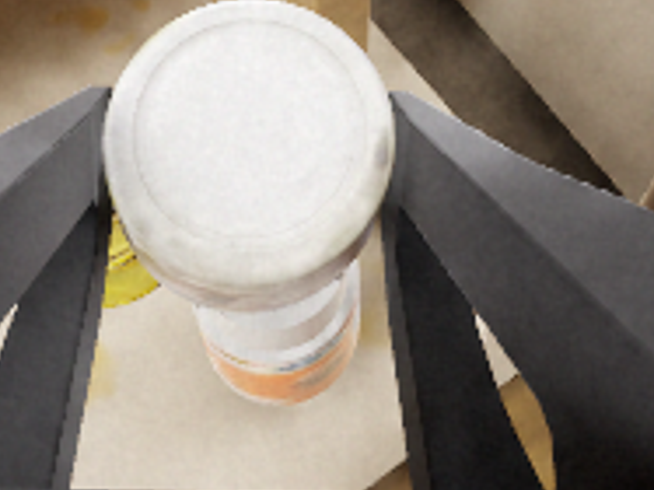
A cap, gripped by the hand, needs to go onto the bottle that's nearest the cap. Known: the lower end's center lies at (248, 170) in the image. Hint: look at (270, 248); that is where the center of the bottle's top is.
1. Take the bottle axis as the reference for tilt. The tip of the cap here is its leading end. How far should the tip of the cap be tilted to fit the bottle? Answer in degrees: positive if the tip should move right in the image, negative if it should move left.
+4.0°
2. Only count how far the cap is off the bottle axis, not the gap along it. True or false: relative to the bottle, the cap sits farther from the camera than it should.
False
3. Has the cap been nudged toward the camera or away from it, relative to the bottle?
Toward it
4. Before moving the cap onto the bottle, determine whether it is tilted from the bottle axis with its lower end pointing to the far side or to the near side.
Far side
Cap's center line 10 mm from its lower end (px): (248, 140)
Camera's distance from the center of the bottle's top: 16.4 cm
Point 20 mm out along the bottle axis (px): (261, 197)
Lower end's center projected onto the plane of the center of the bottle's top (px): (271, 292)
